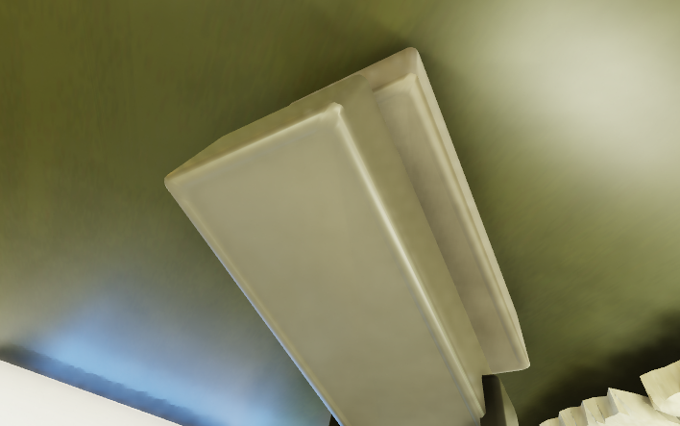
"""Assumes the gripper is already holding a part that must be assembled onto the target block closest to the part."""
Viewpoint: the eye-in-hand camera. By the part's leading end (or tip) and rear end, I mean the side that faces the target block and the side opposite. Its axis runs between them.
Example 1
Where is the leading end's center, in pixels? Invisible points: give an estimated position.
(381, 288)
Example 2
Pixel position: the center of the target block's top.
(420, 276)
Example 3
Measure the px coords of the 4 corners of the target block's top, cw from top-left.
(258, 140), (415, 69), (532, 370), (422, 385)
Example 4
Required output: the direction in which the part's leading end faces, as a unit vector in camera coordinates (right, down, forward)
[0.19, -0.51, 0.84]
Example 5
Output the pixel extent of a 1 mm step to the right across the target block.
3.0
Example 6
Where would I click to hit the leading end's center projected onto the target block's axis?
(420, 292)
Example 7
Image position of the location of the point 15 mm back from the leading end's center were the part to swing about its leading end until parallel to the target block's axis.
(378, 326)
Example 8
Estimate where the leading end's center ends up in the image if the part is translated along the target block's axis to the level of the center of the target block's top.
(383, 272)
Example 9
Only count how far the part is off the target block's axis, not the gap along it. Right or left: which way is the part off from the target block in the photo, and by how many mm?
Left, 13 mm
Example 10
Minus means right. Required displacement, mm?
-13 mm
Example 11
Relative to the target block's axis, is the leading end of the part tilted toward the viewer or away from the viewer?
away
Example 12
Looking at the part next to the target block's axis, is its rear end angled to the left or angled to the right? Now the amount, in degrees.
3° left
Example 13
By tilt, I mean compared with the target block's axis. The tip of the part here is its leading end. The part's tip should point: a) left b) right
a
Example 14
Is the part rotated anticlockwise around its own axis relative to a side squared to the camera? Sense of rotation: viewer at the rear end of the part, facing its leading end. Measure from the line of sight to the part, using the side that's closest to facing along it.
yes
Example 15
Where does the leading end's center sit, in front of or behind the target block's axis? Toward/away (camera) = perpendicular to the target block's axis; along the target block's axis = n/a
in front
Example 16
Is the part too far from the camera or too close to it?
Too close to the camera, by 1 mm.
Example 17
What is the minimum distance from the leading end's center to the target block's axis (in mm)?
13
